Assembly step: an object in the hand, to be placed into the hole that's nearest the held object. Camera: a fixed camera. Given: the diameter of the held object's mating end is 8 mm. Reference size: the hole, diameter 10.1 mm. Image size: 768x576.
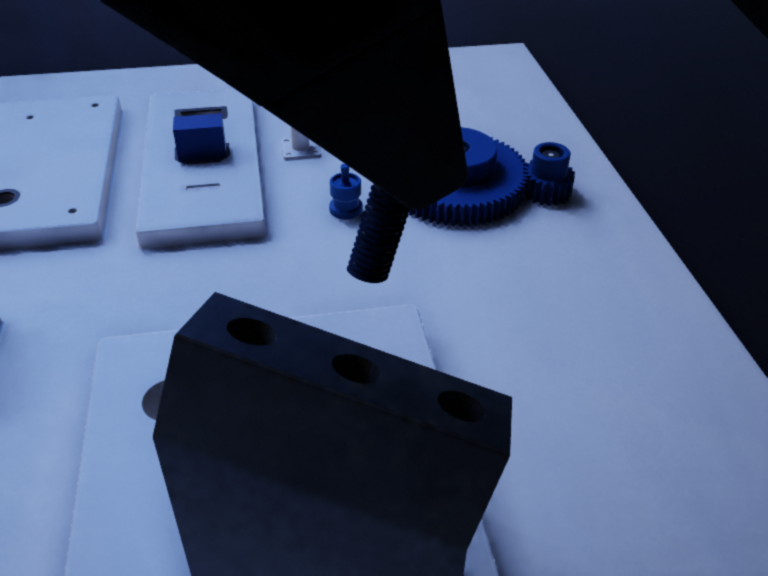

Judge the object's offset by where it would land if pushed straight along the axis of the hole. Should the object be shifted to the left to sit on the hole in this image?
No
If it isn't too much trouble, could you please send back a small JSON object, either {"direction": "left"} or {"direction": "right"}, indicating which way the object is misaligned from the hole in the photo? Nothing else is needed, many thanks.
{"direction": "left"}
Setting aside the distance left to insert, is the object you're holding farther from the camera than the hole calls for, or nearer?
Farther
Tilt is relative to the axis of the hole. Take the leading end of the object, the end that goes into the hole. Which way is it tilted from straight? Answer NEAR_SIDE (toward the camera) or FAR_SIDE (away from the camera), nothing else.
FAR_SIDE
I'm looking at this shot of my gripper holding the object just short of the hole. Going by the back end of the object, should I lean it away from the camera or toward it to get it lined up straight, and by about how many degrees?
Away from the camera, 3°
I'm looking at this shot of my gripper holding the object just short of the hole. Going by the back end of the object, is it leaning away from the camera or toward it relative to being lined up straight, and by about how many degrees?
Toward the camera, 3°
